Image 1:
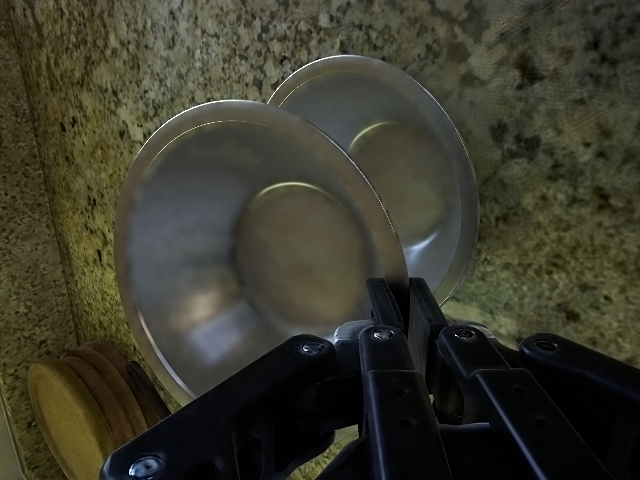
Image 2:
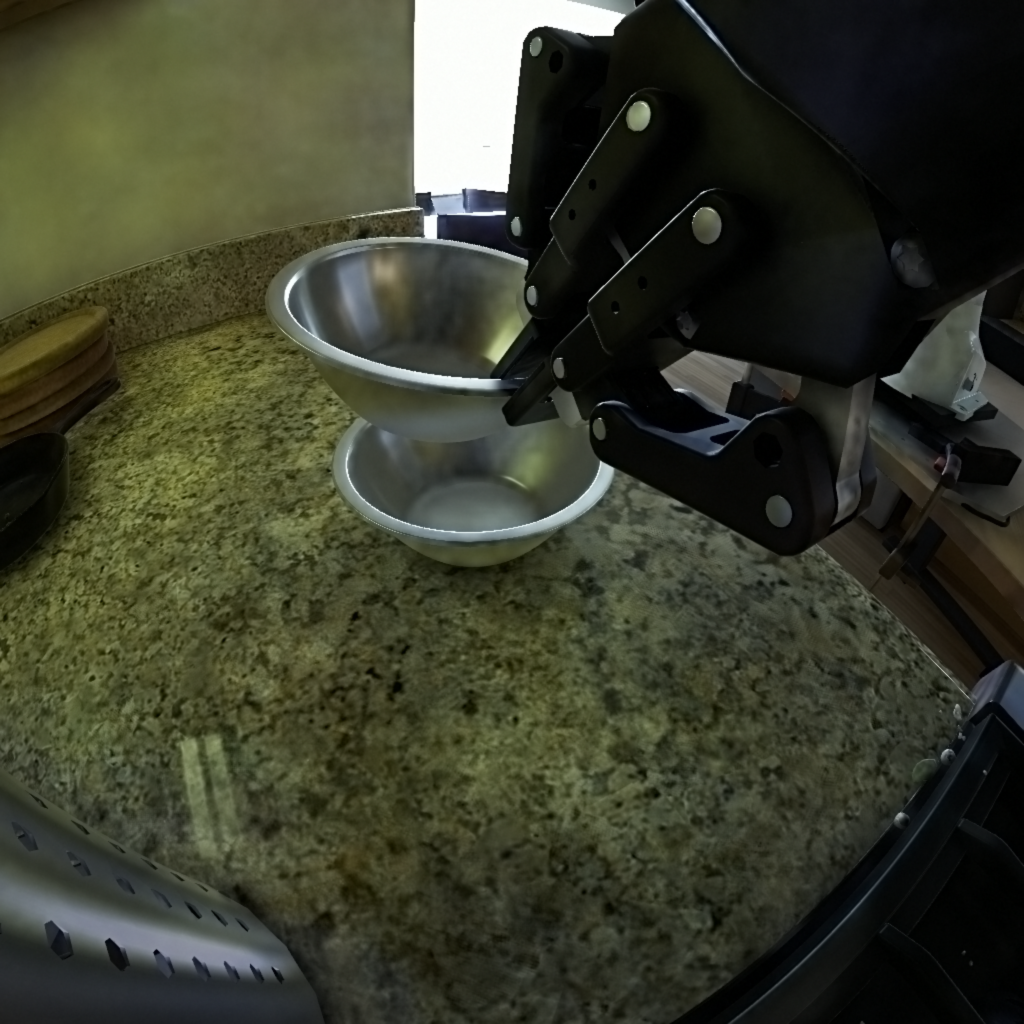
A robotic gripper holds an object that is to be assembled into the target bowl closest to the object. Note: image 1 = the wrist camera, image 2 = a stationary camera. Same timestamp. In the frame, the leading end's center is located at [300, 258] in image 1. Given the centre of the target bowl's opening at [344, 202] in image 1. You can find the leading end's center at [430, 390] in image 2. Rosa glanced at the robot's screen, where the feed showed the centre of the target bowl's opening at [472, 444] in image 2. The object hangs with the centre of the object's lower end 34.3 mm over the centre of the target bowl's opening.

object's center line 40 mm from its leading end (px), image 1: [249, 280]
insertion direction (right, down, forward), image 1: [0.64, -0.28, 0.72]
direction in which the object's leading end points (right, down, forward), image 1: [0.48, -0.19, 0.85]
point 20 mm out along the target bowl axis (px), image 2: [472, 409]
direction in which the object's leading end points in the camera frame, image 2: [-0.22, 0.68, 0.70]
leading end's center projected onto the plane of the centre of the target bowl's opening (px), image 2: [435, 454]
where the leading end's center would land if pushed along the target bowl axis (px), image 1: [343, 238]

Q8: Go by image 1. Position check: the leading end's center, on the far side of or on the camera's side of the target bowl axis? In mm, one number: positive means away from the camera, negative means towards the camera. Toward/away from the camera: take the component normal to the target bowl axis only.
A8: +9.7

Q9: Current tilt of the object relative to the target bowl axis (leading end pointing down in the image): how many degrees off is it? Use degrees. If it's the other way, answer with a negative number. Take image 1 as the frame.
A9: +1

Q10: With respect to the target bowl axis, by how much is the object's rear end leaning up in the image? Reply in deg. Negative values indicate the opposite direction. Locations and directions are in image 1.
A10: +1

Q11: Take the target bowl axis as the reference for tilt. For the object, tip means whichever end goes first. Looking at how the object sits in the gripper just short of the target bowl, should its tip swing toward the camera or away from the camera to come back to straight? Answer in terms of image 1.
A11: Its tip should swing 13° toward the camera.

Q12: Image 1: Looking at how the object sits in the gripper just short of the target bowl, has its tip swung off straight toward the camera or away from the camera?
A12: Its tip has swung 13° away from the camera.

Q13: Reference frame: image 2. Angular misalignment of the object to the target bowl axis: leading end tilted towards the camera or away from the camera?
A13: away

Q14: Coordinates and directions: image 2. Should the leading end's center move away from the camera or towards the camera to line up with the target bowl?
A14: away

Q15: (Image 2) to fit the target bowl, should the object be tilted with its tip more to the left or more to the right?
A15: right

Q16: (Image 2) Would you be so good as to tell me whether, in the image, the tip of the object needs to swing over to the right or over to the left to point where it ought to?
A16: It needs to swing 11° over to the right.
